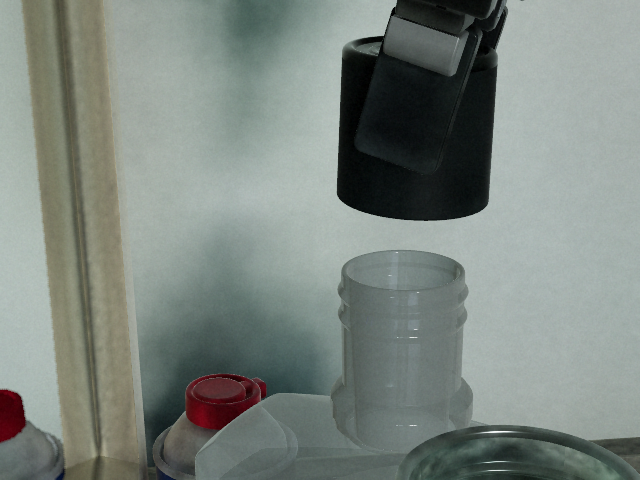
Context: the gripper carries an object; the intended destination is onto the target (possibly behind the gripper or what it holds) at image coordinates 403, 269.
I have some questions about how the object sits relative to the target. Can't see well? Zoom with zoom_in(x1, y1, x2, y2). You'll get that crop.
zoom_in(290, 110, 540, 360)
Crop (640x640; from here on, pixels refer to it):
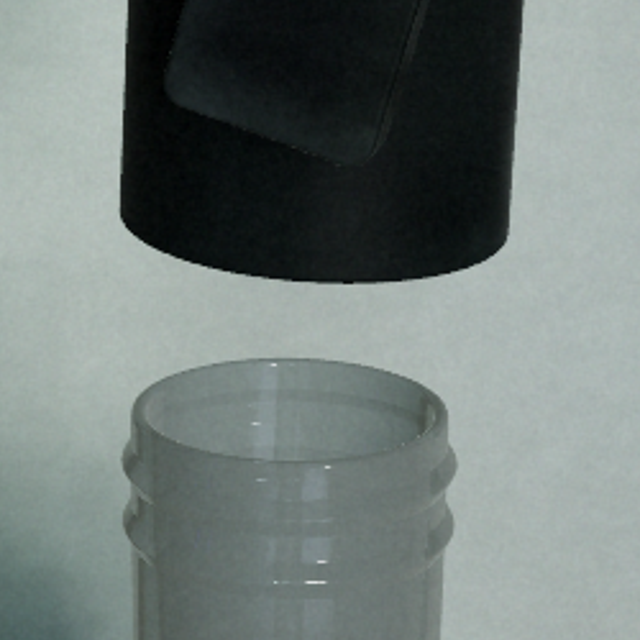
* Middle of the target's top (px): [289, 407]
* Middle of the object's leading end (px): [312, 224]
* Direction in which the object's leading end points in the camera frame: [-0.03, 0.94, 0.33]
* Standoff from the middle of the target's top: 21.0 mm
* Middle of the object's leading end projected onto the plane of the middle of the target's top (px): [310, 410]
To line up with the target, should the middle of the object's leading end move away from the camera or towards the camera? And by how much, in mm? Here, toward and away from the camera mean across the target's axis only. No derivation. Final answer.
Away, 1.1 mm
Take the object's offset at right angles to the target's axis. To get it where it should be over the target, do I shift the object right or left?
left
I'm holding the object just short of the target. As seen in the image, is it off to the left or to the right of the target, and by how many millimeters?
To the right, 2.3 mm
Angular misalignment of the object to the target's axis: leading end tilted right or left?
Left
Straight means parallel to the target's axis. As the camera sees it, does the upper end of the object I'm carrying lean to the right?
Yes
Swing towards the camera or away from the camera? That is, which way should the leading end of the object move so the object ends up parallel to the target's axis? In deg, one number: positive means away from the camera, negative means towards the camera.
-1
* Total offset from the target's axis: 2.5 mm
